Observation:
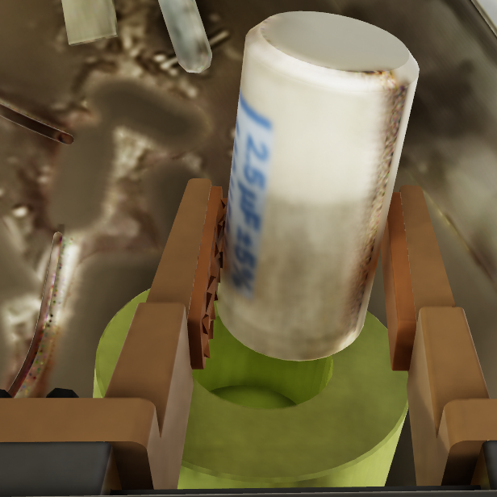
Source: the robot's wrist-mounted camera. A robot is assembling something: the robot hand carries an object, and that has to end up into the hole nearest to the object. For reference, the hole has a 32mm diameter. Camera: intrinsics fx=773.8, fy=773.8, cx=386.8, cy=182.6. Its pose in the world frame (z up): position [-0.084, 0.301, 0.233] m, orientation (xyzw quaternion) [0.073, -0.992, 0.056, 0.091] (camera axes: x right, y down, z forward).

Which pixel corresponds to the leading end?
[291, 310]

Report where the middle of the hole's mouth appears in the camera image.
[260, 355]

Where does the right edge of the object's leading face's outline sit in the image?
[363, 322]

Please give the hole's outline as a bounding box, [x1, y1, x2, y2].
[186, 310, 333, 408]

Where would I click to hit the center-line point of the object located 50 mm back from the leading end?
[333, 88]

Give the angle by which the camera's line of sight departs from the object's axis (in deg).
49°

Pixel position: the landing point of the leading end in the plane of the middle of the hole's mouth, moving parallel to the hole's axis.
[277, 376]

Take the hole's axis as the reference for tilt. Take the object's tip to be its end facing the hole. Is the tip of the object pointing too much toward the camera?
No

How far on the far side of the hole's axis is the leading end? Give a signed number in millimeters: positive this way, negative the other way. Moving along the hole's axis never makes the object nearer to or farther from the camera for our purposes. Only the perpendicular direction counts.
-5.6

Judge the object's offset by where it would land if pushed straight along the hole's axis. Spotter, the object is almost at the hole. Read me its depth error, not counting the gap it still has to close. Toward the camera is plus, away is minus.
+5.6 mm

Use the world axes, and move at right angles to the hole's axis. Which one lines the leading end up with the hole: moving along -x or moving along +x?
+x

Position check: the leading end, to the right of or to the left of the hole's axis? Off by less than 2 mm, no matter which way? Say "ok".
right

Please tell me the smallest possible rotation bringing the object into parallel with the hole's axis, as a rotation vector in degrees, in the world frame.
[4, 0, -1]

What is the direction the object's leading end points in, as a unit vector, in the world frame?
[-0.01, 0.79, -0.61]

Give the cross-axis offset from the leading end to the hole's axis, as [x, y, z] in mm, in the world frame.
[3.9, -3.3, -4.9]
